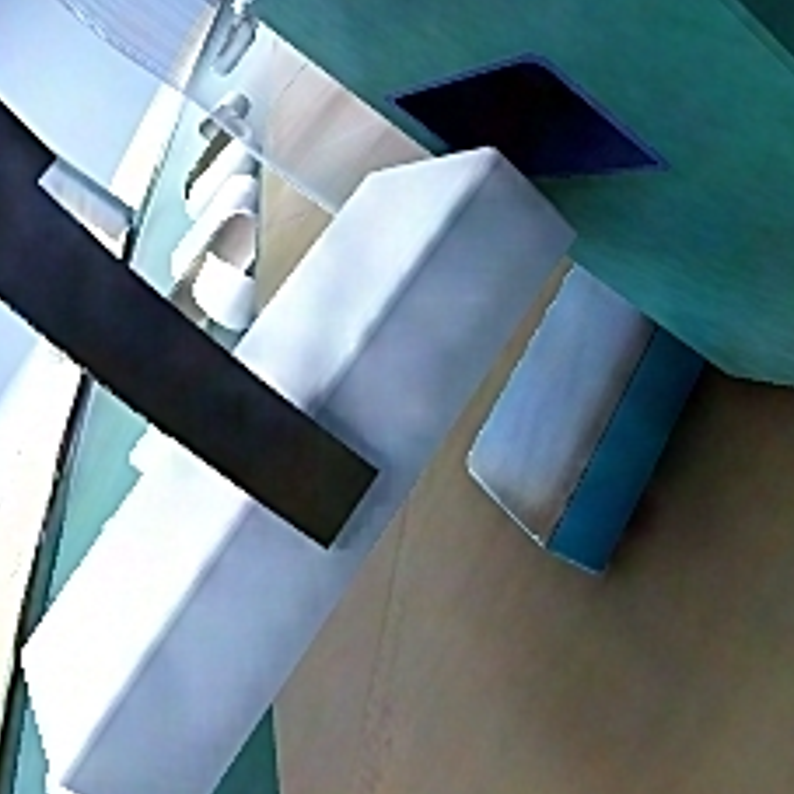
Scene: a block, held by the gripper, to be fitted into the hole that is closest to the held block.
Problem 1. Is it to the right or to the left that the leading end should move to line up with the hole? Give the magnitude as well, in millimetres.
0.5 mm right

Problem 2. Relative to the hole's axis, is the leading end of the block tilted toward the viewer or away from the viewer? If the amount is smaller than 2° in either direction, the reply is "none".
Away

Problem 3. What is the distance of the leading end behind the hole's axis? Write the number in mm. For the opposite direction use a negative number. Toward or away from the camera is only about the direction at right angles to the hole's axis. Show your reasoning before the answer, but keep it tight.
Leading end at [466, 194], hole at [510, 128]
Gap along the axis ≈ 8.2 mm
Pushed straight in, it lands at [491, 153]
Its miss has a component of 31.4 px away from the viewer
Scale that way ≈ 2.04 px/mm
Offset = 31.4 / 2.04 = 15.4 mm
Answer: 15.4

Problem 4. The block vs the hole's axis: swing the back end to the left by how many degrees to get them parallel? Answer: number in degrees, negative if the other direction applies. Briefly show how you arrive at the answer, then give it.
Leading end at [466, 194]
50 mm back along its center line: [285, 448]
If it were straight, that would be at [309, 464]
The difference has a component of 28.2 px to the left
At about 6.66 px/mm, that's 28.2 / 6.66 = 4.2 mm
Its back end leans asin(4.2 / 50) = 5° that way, so its leading end points to the right
Answer: -5

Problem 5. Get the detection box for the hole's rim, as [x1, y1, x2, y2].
[391, 58, 659, 178]

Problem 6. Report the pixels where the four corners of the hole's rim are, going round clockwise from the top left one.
[391, 99], [535, 58], [659, 164], [492, 178]
